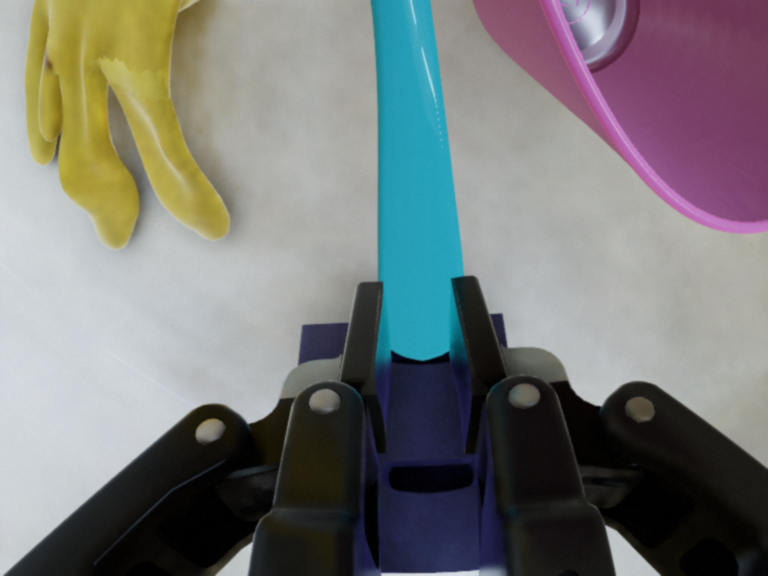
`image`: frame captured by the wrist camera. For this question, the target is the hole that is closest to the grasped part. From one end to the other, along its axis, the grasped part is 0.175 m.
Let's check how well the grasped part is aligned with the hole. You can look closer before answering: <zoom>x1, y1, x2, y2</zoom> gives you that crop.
<zoom>150, 20, 590, 460</zoom>
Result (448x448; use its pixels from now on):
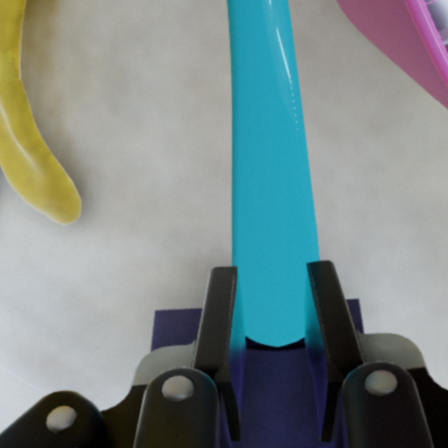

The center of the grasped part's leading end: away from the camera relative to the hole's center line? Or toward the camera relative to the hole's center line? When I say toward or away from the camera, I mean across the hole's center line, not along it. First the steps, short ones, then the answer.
Leading end at (277, 341), hole at (281, 336)
Gap along the axis ≈ 2.5 mm
Pushed straight in, it lands at (278, 344)
Its miss has a component of 8.4 px toward the camera
Scale that way ≈ 3.13 px/mm
Offset = 8.4 / 3.13 = 2.7 mm
Final answer: Toward

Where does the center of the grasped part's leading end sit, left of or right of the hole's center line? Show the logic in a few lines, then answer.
Leading end at (277, 341), hole at (281, 336)
Gap along the axis ≈ 2.5 mm
Pushed straight in, it lands at (278, 344)
Its miss has a component of 3.5 px left
Scale that way ≈ 3.39 px/mm
Offset = 3.5 / 3.39 = 1.0 mm
Final answer: Left

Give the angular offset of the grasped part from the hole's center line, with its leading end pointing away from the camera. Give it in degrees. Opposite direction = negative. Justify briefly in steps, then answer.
Leading end at (277, 341)
50 mm back along its center line: (270, 174)
If it were straight, that would be at (267, 235)
The difference has a component of 74.2 px away from the camera
At about 3.76 px/mm, that's 74.2 / 3.76 = 19.7 mm
Its rear end leans asin(19.7 / 50) = 23° that way, so its leading end points toward the camera
Final answer: -23

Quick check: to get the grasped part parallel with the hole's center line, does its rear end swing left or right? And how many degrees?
Left, 2°

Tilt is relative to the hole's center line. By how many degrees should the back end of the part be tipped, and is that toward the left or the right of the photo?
2°, toward the left.

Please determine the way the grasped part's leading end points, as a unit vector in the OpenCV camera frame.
[0.09, 0.82, 0.57]

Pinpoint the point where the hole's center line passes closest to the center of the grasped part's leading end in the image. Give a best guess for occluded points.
(280, 332)
